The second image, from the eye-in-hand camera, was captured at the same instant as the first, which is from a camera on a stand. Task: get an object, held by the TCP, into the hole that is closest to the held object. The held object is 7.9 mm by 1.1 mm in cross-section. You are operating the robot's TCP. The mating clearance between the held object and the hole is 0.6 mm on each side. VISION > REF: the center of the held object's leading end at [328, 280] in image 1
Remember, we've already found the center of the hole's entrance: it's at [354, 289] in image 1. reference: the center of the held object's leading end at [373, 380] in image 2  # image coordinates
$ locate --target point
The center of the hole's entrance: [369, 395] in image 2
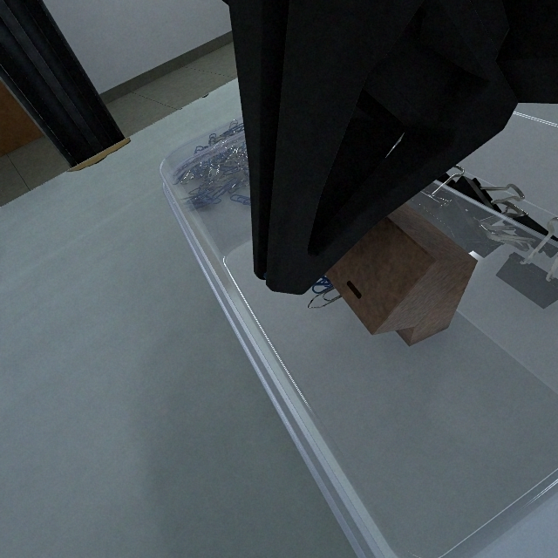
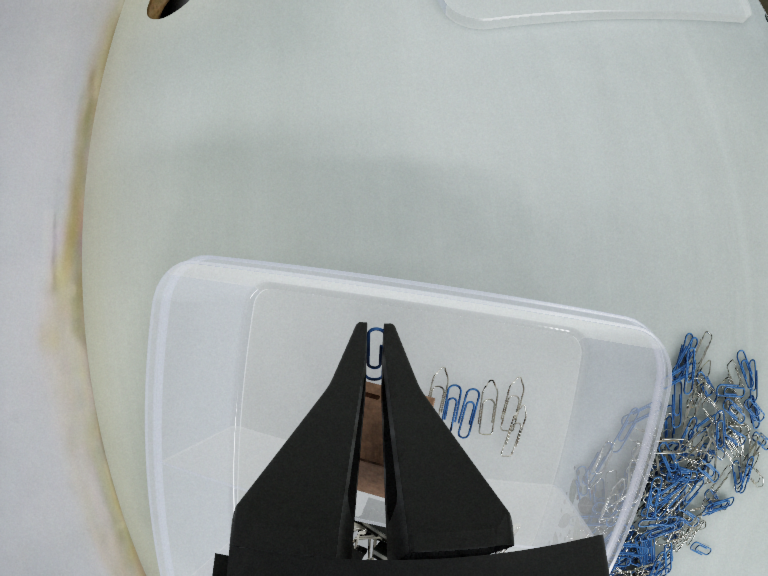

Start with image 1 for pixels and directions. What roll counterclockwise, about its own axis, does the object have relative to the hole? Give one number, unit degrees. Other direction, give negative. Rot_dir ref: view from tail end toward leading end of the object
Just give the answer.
14

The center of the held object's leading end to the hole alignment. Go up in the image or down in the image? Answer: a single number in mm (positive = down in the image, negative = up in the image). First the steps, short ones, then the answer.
Leading end at [328, 280], hole at [354, 289]
Gap along the axis ≈ 13.9 mm
Pushed straight in, it lands at [354, 278]
Its miss has a component of 10.5 px up in the image
Scale that way ≈ 2.54 px/mm
Offset = 10.5 / 2.54 = 4.1 mm
Answer: 4.1

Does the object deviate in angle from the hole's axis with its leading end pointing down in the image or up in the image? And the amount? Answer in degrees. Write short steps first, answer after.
Leading end at [328, 280]
20 mm back along its center line: [285, 278]
If it were straight, that would be at [284, 282]
The difference has a component of 3.3 px up in the image
At about 3.02 px/mm, that's 3.3 / 3.02 = 1.1 mm
Its tail end leans asin(1.1 / 20) = 3° that way, so its leading end points down in the image
Answer: Down, 3 deg

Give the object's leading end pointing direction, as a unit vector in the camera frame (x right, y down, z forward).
[0.80, 0.03, 0.60]

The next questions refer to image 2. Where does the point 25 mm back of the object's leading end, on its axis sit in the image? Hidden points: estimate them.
[375, 334]

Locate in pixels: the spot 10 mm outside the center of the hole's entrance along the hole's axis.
[369, 379]

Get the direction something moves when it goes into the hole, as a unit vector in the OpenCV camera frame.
[-0.05, 0.82, 0.57]

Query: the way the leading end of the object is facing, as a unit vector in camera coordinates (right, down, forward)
[-0.04, 0.78, 0.63]

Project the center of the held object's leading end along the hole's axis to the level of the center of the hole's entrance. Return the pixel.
[372, 402]

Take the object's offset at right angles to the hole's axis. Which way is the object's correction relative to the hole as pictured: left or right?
Left

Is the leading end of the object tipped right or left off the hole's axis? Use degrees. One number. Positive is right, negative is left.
0
